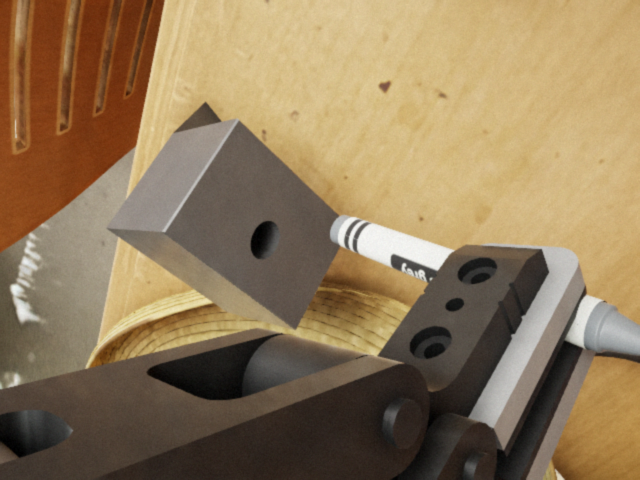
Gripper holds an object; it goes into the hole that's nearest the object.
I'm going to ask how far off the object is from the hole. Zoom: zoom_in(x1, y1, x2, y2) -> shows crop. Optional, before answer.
zoom_in(250, 120, 480, 350)
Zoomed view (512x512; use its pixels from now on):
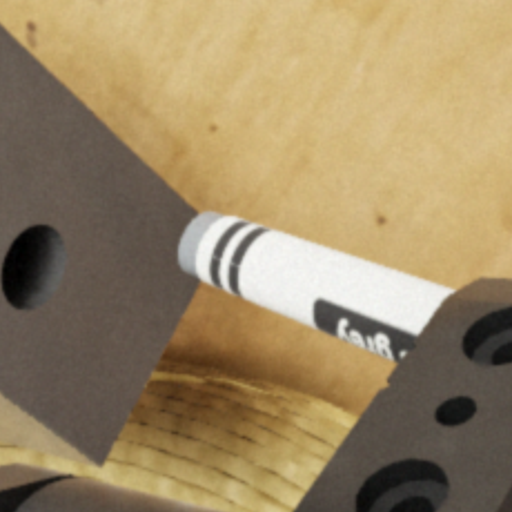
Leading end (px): (197, 241)
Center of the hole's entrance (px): (34, 267)
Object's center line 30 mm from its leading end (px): (358, 300)
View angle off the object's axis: 36 deg
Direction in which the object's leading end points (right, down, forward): [-0.53, -0.22, 0.82]
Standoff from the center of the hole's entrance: 27.4 mm
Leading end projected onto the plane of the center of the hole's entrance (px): (68, 236)
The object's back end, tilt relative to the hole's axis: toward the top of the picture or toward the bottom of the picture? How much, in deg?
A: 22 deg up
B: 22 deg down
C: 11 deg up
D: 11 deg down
D
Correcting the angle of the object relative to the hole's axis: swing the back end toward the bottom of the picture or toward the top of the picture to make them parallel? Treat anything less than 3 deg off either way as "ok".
Up
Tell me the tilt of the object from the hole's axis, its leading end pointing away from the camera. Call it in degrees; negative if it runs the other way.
6
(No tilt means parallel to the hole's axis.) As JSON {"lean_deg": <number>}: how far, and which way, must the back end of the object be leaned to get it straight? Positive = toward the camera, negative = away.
{"lean_deg": -6}
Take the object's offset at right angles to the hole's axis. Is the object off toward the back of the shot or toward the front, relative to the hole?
Toward the back
